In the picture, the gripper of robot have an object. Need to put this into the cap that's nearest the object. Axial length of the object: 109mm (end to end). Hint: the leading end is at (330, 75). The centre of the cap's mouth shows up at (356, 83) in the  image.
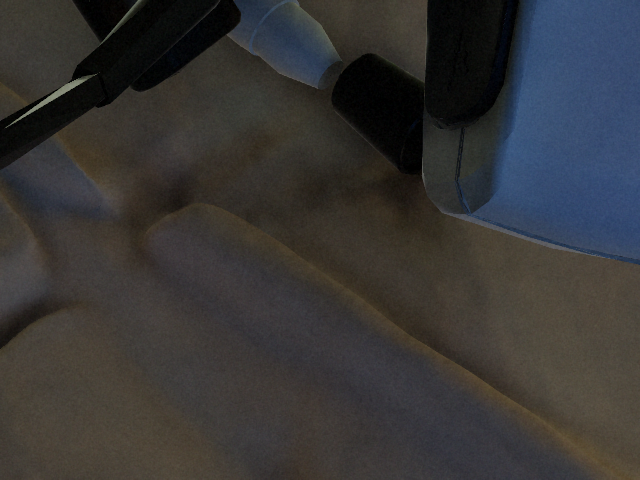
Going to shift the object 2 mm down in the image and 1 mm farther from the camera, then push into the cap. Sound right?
No. That move goes the wrong way. Tilt the object's tail end 3° down in the image and 8° farther from the camera, pivoting on its leading end. Shift the object 2 mm up in the image and 1 mm farther from the camera. Then push it straight in.
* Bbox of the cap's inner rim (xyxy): [332, 54, 380, 111]
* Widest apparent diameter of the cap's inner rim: 66 px
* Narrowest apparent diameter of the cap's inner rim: 33 px
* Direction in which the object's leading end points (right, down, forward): [0.70, 0.63, -0.34]
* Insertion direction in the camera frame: [0.68, 0.56, -0.47]
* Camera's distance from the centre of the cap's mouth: 40.1 cm
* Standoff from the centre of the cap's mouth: 6 mm
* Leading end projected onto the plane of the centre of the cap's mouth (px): (349, 89)
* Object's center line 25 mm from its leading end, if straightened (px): (256, 18)
